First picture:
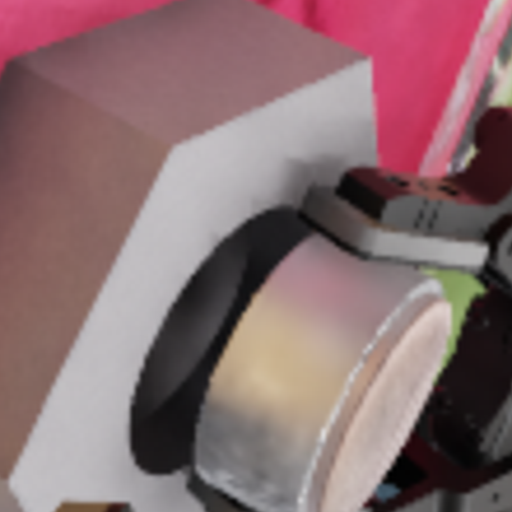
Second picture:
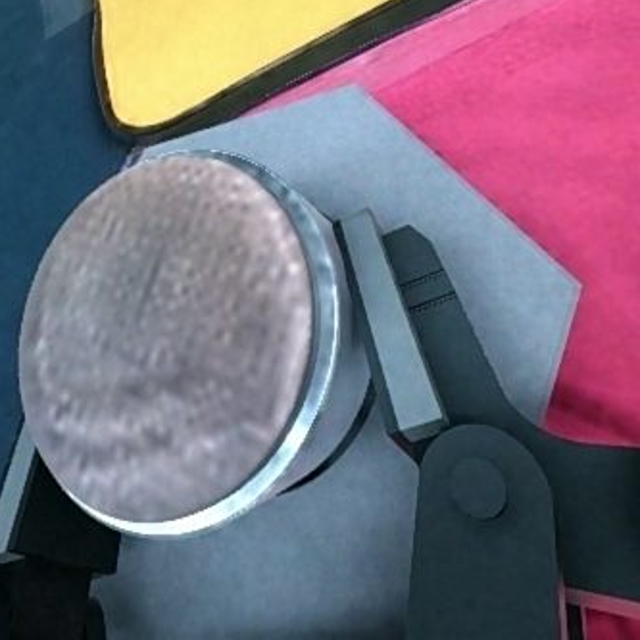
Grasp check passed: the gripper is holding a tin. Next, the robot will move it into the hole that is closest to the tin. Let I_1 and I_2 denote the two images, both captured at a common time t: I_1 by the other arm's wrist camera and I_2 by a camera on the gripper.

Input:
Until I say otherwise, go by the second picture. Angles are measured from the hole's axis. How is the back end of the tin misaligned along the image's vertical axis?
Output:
Tilted down
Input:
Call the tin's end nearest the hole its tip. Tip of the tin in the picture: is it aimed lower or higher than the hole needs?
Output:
higher
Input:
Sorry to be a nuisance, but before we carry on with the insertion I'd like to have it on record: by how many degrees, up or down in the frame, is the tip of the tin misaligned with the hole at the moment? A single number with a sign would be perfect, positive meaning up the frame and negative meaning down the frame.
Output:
+4°
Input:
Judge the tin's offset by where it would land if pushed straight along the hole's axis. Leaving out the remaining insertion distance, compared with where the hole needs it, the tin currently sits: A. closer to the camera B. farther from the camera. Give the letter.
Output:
A
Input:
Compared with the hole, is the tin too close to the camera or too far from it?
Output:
Too close
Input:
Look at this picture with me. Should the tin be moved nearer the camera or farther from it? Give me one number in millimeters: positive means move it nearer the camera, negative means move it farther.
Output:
-2.7 mm
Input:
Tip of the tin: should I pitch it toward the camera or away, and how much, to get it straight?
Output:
Toward, 3°
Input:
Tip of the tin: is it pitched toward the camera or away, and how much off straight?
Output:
Away, 3°
